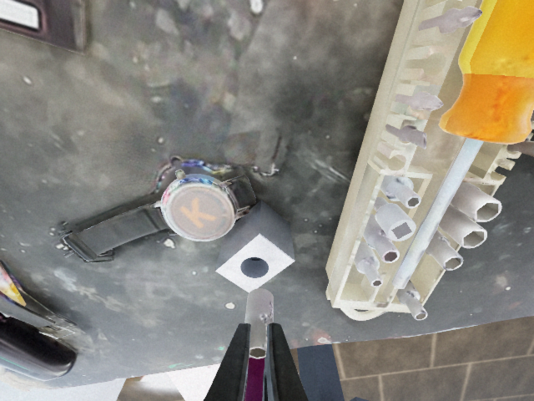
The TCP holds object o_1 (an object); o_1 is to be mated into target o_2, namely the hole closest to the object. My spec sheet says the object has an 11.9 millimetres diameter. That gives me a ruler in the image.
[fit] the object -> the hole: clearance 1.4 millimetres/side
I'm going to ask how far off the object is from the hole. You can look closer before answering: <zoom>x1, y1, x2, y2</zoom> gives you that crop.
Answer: <zoom>180, 231, 350, 401</zoom>
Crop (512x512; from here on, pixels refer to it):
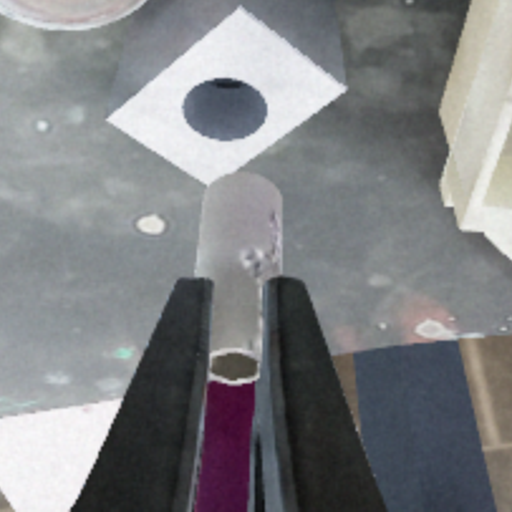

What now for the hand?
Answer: Shift the object 3.7 mm to the left and 2.0 mm nearer to the camera. Then guide it straight in.
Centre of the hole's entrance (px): (224, 110)
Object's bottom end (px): (242, 197)
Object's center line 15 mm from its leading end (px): (237, 289)
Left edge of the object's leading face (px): (203, 194)
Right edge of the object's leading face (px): (281, 199)
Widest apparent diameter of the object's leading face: 78 px
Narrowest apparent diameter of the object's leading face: 53 px
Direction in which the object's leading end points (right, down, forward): [0.02, -0.48, 0.88]
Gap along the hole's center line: 16.0 mm
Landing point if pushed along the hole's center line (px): (245, 119)
